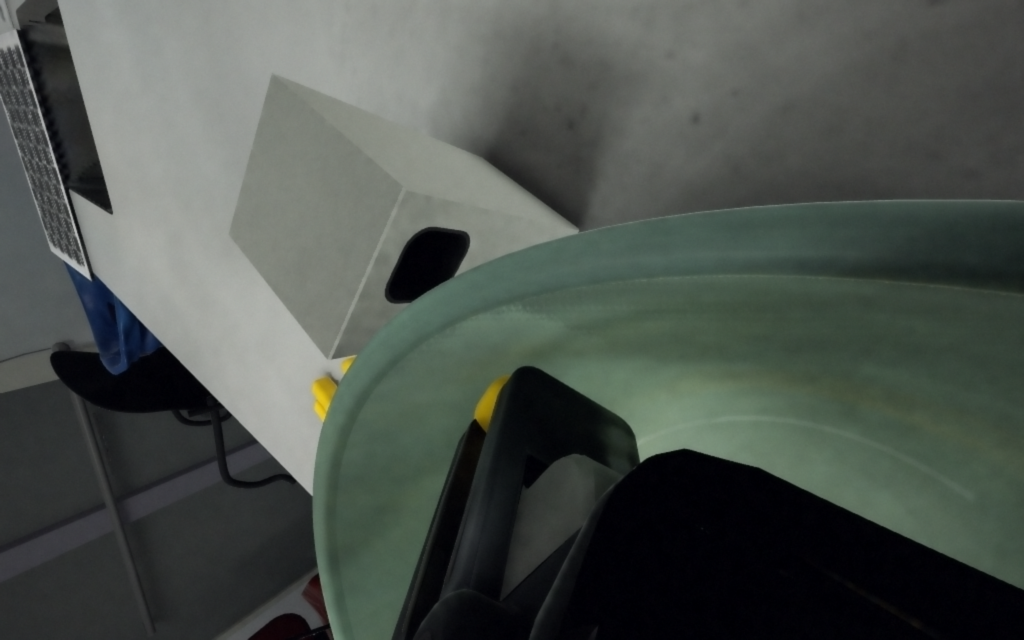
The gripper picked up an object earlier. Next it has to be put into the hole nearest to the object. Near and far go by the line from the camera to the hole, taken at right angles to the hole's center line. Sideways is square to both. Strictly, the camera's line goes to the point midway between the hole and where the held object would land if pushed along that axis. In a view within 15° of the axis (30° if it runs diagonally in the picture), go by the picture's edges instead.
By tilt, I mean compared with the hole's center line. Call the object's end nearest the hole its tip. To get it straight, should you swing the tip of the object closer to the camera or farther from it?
closer

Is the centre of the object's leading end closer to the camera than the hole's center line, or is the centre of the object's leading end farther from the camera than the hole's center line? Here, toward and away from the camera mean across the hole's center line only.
Closer

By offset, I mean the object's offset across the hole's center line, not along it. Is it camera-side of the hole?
Yes.
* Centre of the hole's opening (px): (429, 267)
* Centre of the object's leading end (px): (498, 389)
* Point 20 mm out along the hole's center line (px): (493, 327)
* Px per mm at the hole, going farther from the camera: 2.8

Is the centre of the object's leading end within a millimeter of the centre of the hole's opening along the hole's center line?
No
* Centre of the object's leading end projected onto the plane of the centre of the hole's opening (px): (400, 288)
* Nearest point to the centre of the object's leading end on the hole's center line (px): (529, 361)
